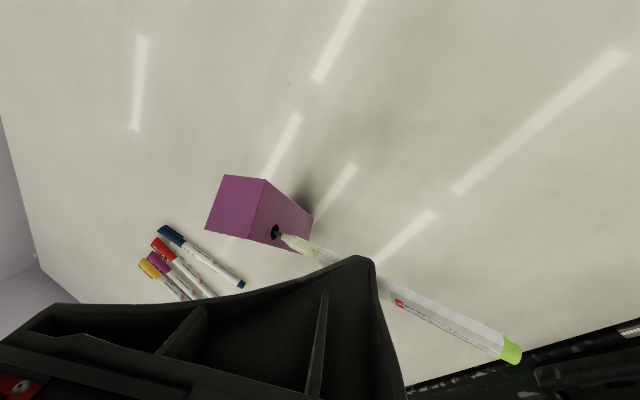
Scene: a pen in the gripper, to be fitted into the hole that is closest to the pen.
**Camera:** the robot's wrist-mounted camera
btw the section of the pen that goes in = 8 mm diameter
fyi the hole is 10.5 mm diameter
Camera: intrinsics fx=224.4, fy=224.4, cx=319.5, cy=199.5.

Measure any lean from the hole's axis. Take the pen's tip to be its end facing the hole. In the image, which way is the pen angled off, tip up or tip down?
Tip up

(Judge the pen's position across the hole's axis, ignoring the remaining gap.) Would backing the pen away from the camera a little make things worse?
No
